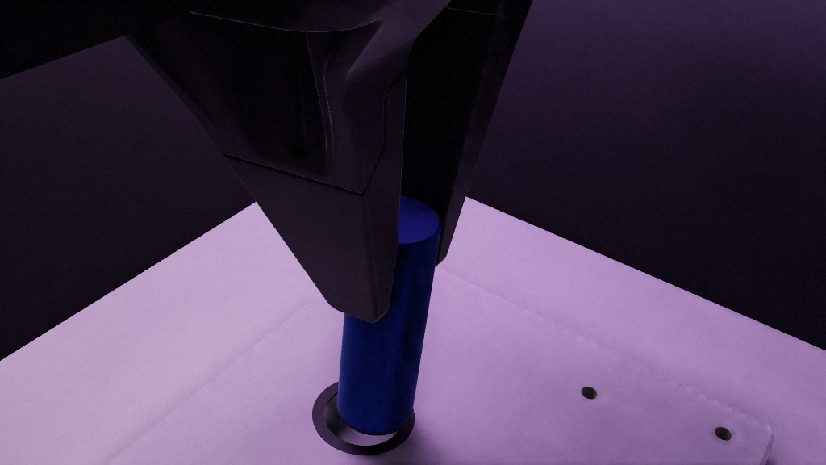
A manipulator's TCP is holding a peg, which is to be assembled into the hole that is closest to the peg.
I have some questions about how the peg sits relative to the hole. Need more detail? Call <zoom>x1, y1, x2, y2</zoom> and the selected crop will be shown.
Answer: <zoom>270, 245, 490, 465</zoom>
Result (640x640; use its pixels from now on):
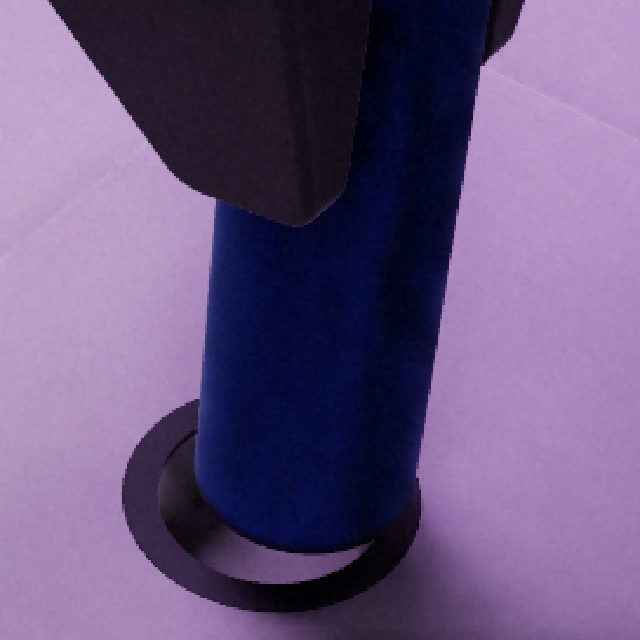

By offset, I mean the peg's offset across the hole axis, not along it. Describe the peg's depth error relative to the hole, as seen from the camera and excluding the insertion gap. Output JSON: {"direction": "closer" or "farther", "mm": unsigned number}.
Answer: {"direction": "closer", "mm": 2}

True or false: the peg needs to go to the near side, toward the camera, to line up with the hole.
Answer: False

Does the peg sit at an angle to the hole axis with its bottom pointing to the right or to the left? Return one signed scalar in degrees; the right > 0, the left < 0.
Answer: -1
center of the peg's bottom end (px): x=304, y=473
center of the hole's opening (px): x=272, y=493
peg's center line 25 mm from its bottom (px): x=335, y=217
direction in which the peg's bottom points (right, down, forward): [-0.11, 0.81, 0.58]
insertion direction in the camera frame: [-0.10, 0.81, 0.58]
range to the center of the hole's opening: 18.8 cm
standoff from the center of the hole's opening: 4 mm
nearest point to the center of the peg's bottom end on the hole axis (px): x=276, y=453
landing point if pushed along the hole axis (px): x=300, y=512
